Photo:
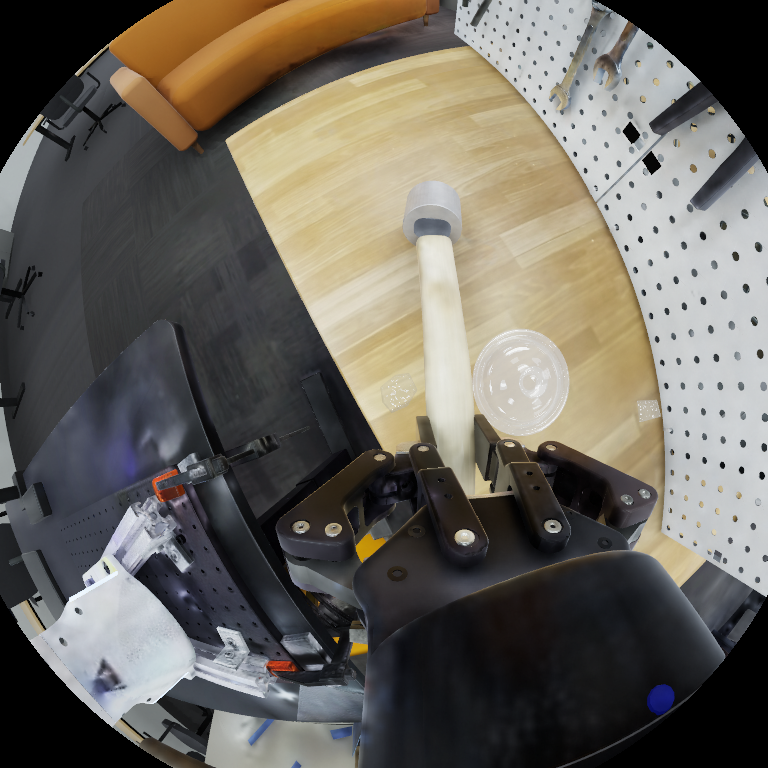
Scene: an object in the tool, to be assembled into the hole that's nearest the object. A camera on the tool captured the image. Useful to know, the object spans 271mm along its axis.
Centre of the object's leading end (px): (433, 243)
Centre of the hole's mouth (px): (432, 229)
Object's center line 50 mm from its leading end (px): (439, 293)
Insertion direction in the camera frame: [0.14, -0.91, 0.40]
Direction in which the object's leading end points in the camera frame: [0.00, -0.94, 0.33]
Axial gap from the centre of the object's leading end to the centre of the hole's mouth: 2 mm
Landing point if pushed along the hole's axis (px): (433, 241)
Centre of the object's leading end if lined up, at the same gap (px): (432, 230)
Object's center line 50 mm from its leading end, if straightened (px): (430, 288)
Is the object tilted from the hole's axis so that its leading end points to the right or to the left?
Left
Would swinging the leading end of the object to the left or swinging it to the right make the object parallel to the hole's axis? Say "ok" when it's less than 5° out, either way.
Right
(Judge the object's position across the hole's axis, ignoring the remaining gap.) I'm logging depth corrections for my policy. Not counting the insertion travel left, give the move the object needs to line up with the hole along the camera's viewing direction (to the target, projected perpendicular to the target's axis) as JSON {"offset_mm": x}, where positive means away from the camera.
{"offset_mm": -12}
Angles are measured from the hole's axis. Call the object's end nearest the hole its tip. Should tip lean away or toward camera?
away
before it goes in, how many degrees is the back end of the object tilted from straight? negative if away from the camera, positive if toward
-5°
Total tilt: 9°
